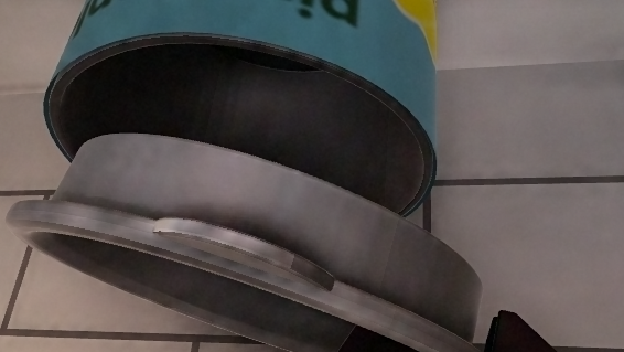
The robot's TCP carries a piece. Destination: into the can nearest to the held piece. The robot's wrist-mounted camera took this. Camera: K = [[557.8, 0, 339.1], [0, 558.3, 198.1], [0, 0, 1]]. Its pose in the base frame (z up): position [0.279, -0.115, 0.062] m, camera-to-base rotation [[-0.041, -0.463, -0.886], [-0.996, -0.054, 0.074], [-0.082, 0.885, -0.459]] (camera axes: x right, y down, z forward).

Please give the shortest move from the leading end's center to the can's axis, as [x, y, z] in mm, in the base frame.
[-6.6, 8.8, 0.0]
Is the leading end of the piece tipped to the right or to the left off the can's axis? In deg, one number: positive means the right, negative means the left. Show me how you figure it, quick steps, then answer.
Leading end at (279,240)
10 mm back along its center line: (255,305)
If it were straight, that would be at (270,306)
The difference has a component of 13.8 px to the left
At about 7.23 px/mm, that's 13.8 / 7.23 = 1.9 mm
Its tail end leans asin(1.9 / 10) = 11° that way, so its leading end points to the right
Answer: +11
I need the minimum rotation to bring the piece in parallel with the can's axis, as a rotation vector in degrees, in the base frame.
[13, 6, 0]
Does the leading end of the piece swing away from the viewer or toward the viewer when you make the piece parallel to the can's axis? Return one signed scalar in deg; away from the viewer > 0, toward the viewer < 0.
+9
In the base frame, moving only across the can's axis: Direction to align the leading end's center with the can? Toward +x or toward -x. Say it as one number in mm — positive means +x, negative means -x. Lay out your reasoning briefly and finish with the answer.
Move to the right ≈ -7.0 mm, along [-0.24, -0.97, 0.00]
Move away from the viewer ≈ 8.5 mm, along [-0.97, 0.24, 0.00]
x: -7.0 × -0.24 + 8.5 × -0.97 = -6.6 mm
Answer: -6.6
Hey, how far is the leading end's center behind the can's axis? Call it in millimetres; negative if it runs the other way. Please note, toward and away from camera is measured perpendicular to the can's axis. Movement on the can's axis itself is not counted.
-8.5
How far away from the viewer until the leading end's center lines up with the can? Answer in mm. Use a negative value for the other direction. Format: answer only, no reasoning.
+8.5
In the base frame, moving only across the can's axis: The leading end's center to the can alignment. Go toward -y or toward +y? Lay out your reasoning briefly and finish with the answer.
Move to the right ≈ -7.0 mm, along [-0.24, -0.97, 0.00]
Move away from the viewer ≈ 8.5 mm, along [-0.97, 0.24, 0.00]
y: -7.0 × -0.97 + 8.5 × 0.24 = 8.8 mm
Answer: +y
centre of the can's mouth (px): (245,169)
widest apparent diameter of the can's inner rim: 370 px
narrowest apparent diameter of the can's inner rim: 184 px
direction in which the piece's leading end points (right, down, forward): [0.30, -0.89, 0.34]
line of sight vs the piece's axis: 76 degrees
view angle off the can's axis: 61 degrees
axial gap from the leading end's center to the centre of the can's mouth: 15.5 mm
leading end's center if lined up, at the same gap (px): (230,253)
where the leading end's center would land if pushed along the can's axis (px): (292,150)
